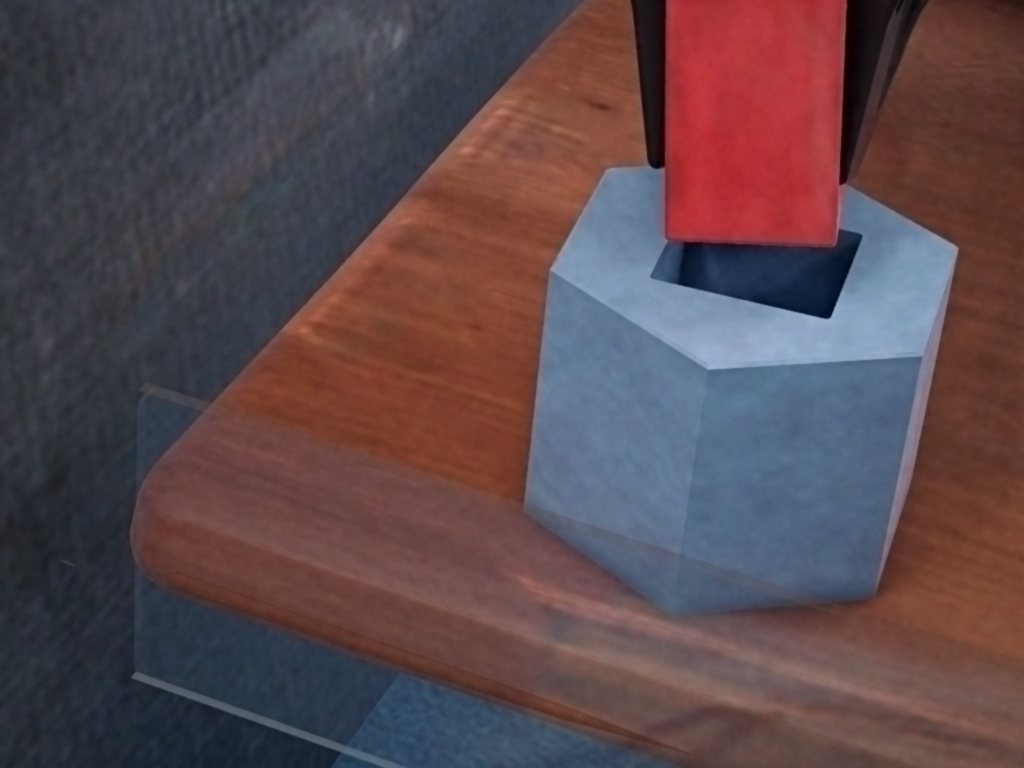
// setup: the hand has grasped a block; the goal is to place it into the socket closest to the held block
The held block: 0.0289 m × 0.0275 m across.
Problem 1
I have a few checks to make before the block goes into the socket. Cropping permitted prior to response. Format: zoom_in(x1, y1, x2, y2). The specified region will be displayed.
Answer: zoom_in(500, 0, 1020, 520)
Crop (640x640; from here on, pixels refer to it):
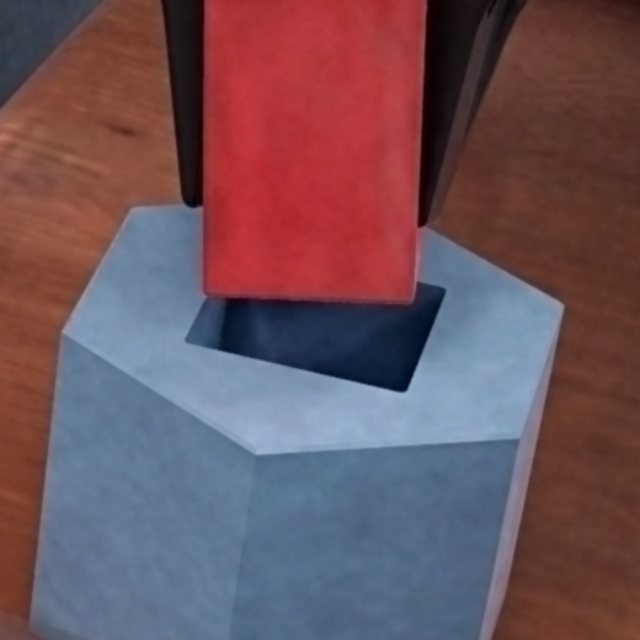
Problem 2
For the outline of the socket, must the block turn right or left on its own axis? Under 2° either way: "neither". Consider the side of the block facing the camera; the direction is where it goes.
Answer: Left
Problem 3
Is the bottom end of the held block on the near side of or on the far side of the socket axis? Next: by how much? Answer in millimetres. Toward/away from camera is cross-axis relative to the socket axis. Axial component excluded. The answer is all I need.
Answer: Far side, 1.5 mm
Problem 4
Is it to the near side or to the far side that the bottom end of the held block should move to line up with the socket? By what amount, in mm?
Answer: Near side, 1.5 mm
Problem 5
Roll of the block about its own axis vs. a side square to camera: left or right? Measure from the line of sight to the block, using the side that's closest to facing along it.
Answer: Left
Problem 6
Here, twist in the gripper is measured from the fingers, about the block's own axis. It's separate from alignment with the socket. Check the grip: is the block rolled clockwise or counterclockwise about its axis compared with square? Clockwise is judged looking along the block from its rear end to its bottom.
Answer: Counterclockwise
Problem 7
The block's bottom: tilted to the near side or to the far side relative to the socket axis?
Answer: Near side
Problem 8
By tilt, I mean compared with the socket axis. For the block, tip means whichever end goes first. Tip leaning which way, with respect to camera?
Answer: Toward the camera.
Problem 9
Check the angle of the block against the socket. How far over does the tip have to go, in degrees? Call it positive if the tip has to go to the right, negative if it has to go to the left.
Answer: -7°
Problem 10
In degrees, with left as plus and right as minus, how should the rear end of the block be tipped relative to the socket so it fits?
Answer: -7°
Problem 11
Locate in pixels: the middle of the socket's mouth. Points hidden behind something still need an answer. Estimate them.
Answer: [317, 314]
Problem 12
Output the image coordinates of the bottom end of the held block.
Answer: [314, 265]
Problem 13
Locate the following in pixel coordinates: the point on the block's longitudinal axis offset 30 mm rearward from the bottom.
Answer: [318, 60]
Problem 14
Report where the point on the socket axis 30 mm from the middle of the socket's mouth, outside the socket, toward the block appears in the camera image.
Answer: [347, 127]
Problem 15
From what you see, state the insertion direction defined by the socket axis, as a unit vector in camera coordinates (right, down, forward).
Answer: [-0.09, 0.82, 0.56]
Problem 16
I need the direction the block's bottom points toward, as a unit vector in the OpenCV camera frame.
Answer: [0.02, 0.91, 0.42]
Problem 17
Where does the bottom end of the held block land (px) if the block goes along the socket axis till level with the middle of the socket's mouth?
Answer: [308, 307]
